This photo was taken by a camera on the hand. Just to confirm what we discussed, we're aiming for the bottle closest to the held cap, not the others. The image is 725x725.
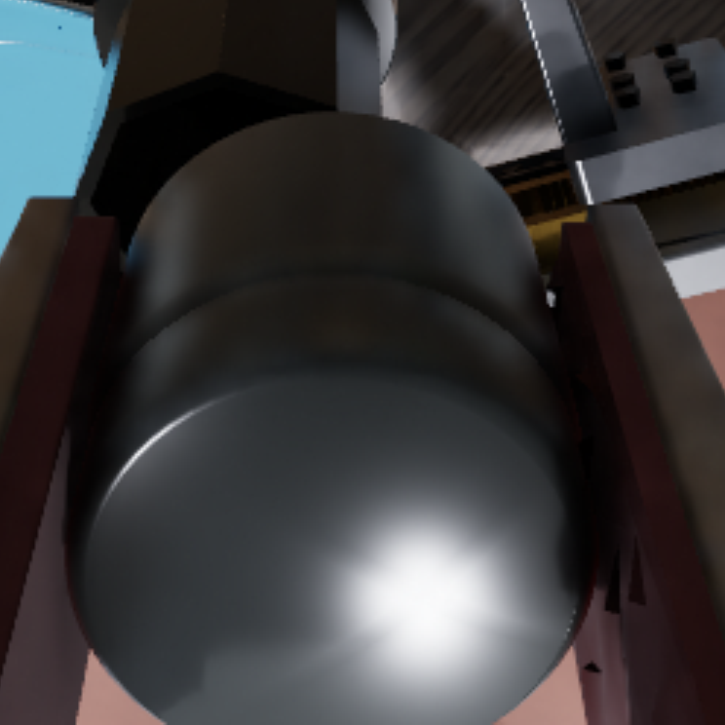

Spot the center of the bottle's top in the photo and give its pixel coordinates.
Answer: (229, 199)
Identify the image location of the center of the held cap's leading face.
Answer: (331, 300)
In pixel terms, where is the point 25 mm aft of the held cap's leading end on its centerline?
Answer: (333, 559)
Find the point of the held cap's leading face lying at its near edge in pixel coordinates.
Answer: (344, 111)
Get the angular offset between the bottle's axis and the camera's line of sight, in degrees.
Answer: 41.3°
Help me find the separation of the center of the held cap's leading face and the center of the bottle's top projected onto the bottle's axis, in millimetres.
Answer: 11.7 mm
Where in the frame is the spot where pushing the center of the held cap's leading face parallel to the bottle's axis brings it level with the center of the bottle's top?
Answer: (331, 195)
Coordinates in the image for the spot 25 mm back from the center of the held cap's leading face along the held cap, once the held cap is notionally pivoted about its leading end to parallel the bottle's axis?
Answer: (331, 619)
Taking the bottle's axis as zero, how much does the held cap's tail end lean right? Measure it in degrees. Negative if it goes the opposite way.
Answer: -0.4
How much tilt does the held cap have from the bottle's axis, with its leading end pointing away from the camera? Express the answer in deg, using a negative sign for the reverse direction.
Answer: 10.9
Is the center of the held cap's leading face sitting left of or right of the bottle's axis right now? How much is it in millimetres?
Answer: Right, 8.4 mm
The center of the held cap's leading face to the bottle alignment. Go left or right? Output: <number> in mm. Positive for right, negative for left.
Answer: -8.4
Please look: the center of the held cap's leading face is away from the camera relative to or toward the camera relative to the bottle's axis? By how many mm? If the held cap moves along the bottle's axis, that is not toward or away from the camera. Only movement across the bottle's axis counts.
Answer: Toward, 0.8 mm
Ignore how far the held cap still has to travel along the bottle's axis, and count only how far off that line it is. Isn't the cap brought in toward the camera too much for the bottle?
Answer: Yes
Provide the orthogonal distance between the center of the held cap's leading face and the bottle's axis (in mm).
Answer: 8.5 mm
